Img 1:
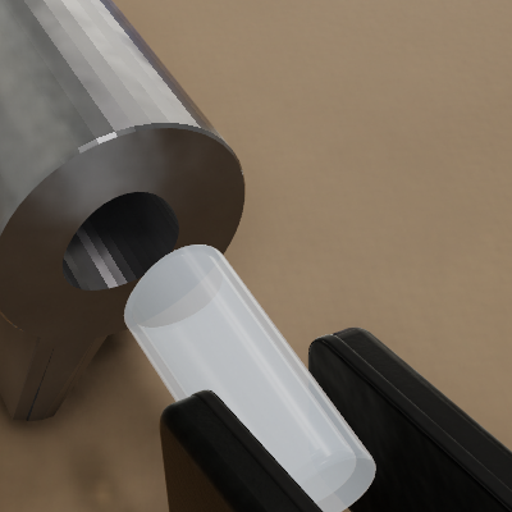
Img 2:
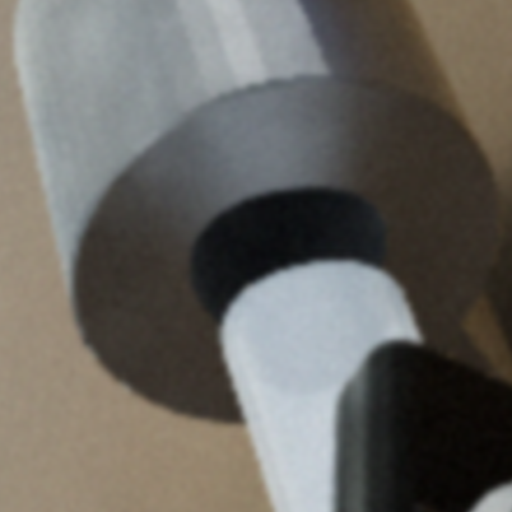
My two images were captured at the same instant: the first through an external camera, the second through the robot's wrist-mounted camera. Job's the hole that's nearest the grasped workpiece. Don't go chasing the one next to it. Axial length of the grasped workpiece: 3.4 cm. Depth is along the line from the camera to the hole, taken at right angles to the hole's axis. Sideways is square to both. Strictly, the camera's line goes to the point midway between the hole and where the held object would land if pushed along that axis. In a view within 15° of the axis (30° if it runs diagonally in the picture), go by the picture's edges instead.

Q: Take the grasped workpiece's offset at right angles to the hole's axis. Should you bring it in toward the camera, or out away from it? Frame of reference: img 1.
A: Out away from it
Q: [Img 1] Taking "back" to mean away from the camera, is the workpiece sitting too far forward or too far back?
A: too far forward
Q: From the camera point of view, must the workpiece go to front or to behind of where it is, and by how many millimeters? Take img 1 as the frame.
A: To behind, 1.0 mm
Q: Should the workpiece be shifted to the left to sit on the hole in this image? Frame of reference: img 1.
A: Yes
